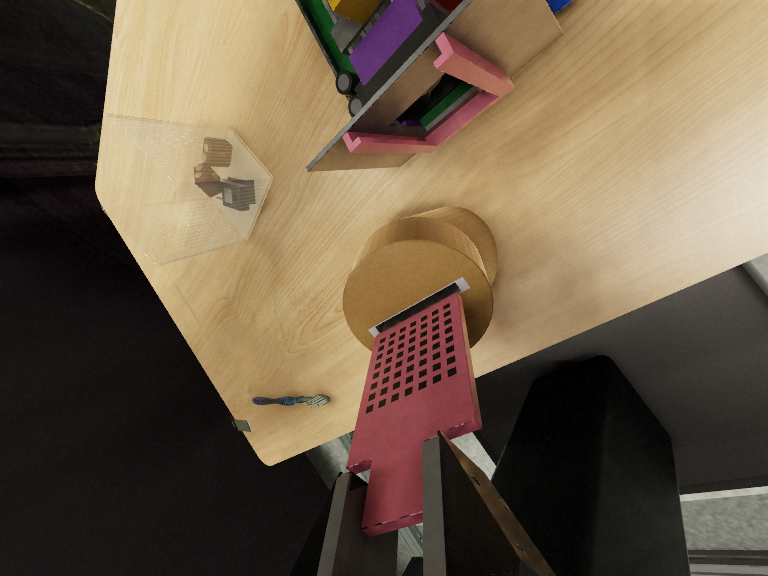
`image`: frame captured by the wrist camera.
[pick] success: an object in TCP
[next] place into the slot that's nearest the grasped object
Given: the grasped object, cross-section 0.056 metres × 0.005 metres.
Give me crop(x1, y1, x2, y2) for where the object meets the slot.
crop(230, 150, 600, 520)
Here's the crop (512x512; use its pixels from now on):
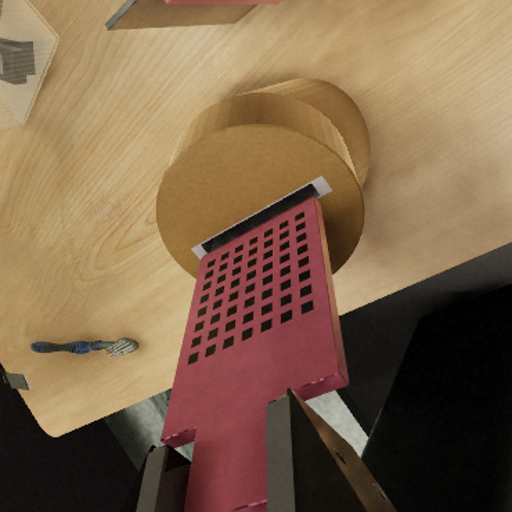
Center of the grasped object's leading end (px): [258, 229]
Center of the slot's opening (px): [257, 221]
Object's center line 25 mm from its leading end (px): [255, 267]
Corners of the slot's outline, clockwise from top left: [200, 244], [311, 182], [320, 195], [209, 255]
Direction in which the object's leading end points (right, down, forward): [0.11, -0.48, 0.87]
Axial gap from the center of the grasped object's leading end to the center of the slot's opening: 10 mm
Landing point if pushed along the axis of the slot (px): [258, 216]
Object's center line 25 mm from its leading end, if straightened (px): [256, 268]

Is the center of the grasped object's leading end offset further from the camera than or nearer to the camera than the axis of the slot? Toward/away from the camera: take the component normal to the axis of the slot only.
Nearer

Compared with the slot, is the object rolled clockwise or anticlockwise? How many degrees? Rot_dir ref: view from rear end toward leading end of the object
0°
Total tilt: 1°
